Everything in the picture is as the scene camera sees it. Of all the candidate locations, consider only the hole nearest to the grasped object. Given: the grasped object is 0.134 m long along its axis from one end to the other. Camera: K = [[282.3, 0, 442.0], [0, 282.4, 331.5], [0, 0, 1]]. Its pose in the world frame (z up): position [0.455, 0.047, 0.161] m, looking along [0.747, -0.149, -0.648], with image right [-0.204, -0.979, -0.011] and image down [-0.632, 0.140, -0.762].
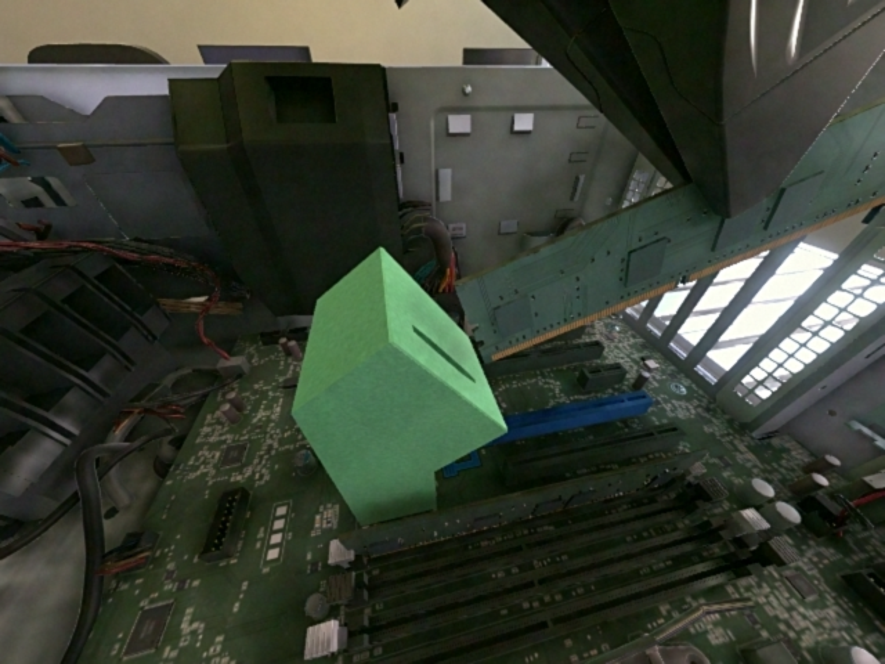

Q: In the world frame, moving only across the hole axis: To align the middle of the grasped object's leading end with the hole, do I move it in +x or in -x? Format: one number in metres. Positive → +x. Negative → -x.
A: 0.000
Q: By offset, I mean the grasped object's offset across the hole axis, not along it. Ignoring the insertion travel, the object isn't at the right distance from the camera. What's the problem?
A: It's too close to the camera.
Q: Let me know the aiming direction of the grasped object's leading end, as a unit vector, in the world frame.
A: [0.00, 0.94, -0.33]
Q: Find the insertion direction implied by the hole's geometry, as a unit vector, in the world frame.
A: [0.00, 0.82, -0.57]
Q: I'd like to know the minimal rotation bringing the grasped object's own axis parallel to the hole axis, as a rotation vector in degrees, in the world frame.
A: [-16, 0, 0]
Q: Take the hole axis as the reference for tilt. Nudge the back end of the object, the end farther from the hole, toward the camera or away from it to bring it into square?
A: Toward the camera
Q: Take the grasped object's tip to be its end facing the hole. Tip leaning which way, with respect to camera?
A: Toward the camera.
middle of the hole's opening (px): (447, 358)
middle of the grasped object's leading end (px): (471, 329)
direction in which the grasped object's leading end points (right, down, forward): [-0.92, 0.38, 0.07]
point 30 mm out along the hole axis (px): (540, 297)
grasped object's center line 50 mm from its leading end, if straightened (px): (653, 206)
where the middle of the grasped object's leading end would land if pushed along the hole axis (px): (439, 350)
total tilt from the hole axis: 16 deg
